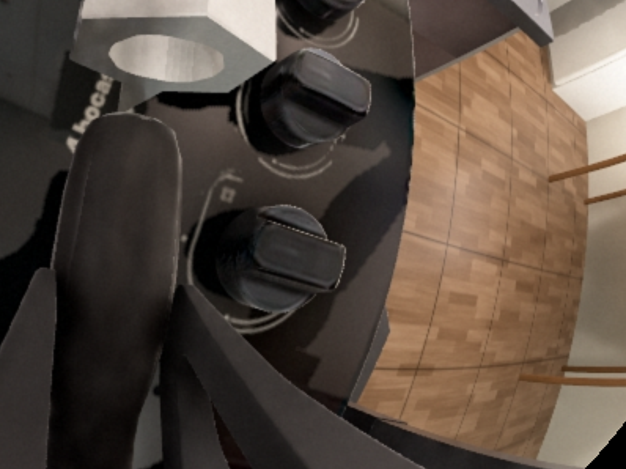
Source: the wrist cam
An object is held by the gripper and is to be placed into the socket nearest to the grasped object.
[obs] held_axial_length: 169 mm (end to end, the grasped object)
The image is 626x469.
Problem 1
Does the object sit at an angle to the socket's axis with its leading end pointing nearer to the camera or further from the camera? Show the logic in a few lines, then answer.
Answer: If it were straight, the object would be seen about 76° from end-on
It's seen about 71° from end-on
Its tail end leans 76 - 71 = 5° nearer to the camera, so its leading end points further from the camera
Answer: further
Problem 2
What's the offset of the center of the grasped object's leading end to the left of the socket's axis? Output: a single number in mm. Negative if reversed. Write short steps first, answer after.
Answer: Leading end at (132, 122), socket at (166, 61)
Gap along the axis ≈ 16.3 mm
Pushed straight in, it lands at (141, 58)
Its miss has a component of 25.5 px to the left
Scale that way ≈ 4.05 px/mm
Offset = 25.5 / 4.05 = 6.3 mm
Answer: 6.3
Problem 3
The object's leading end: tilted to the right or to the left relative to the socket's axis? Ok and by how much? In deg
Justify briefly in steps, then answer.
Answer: Leading end at (132, 122)
50 mm back along its center line: (104, 339)
If it were straight, that would be at (100, 334)
The difference has a component of 4.9 px to the right
At about 4.7 px/mm, that's 4.9 / 4.7 = 1.0 mm
Its tail end leans asin(1.0 / 50) = 1° that way, so its leading end points to the left
Answer: left, 1°
